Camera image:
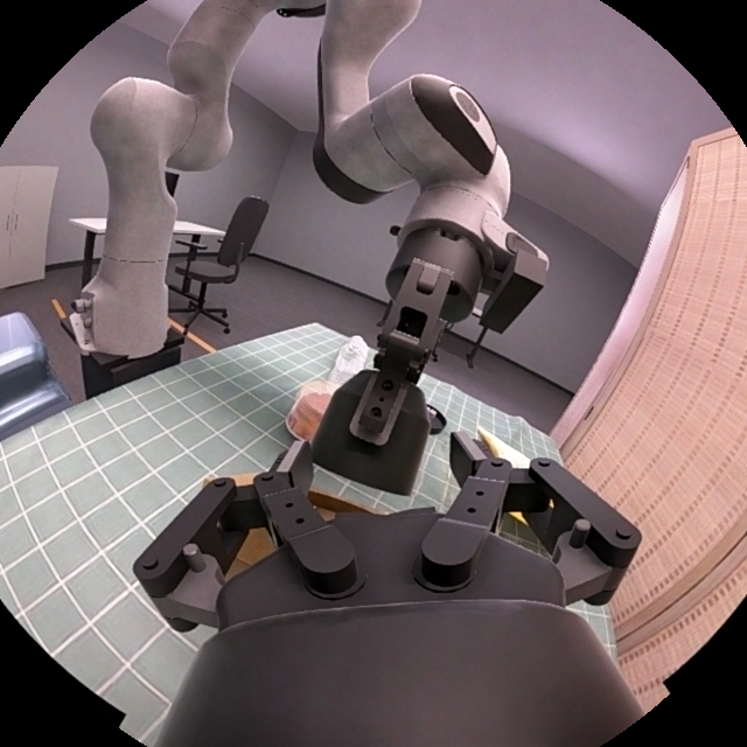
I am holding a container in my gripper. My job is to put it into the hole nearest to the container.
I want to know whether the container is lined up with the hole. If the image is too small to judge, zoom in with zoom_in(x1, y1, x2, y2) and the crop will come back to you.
zoom_in(200, 350, 420, 570)
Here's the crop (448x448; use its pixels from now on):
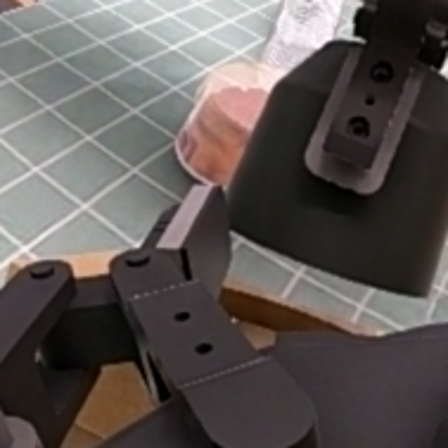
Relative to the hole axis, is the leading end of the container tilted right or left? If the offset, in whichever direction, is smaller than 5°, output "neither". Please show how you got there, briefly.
Leading end at [320, 257]
20 mm back along its center line: [341, 202]
If it were straight, that would be at [340, 201]
The difference has a component of 1.4 px right
At about 2.98 px/mm, that's 1.4 / 2.98 = 0.5 mm
Its back end leans asin(0.5 / 20) = 1° that way, so its leading end points left
Answer: neither
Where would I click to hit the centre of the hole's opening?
[280, 325]
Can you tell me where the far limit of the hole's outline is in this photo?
[288, 306]
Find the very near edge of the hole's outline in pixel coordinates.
[267, 353]
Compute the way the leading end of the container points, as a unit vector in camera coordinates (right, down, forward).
[-0.35, 0.91, -0.24]
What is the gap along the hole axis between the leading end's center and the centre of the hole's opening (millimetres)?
25.3 mm
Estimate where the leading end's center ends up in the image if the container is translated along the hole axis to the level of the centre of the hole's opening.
[296, 326]
